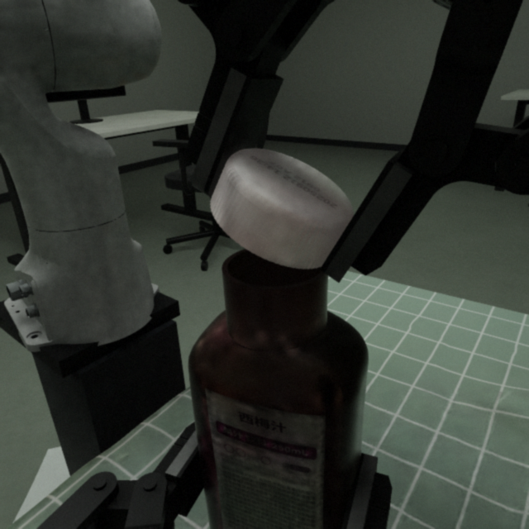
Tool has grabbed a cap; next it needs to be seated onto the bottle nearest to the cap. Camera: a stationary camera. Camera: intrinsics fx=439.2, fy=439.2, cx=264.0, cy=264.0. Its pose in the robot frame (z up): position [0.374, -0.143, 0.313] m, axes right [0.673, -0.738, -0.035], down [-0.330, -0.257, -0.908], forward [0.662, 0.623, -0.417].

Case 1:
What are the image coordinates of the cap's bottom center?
(273, 225)
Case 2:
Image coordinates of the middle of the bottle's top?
(275, 264)
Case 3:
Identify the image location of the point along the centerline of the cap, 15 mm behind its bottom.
(293, 184)
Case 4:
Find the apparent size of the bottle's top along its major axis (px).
106 px
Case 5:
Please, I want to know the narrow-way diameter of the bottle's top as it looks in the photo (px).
45 px
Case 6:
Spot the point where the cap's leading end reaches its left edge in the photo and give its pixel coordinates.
(209, 201)
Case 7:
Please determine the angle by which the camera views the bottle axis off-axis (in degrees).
65 degrees
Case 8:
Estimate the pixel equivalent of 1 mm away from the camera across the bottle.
1.3
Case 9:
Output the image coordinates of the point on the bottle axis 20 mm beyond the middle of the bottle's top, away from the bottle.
(273, 204)
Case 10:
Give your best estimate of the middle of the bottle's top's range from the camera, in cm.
14.3 cm
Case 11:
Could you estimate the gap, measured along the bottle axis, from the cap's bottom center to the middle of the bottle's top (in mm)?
13 mm
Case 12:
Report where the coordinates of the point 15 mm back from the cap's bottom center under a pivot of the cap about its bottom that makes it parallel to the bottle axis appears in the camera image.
(271, 177)
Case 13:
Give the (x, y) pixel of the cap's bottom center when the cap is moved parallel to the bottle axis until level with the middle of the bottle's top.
(274, 264)
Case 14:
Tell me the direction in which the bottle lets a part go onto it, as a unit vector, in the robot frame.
[0.00, 0.00, -1.00]
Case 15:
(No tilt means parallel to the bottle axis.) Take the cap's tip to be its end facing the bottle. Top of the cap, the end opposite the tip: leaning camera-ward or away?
Camera-ward
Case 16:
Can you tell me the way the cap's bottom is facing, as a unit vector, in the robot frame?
[-0.16, 0.43, -0.89]
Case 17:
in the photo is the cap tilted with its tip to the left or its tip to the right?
left
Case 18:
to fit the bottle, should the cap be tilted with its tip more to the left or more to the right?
right
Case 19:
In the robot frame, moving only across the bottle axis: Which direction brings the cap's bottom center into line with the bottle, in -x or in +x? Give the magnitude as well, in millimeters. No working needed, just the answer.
0 mm
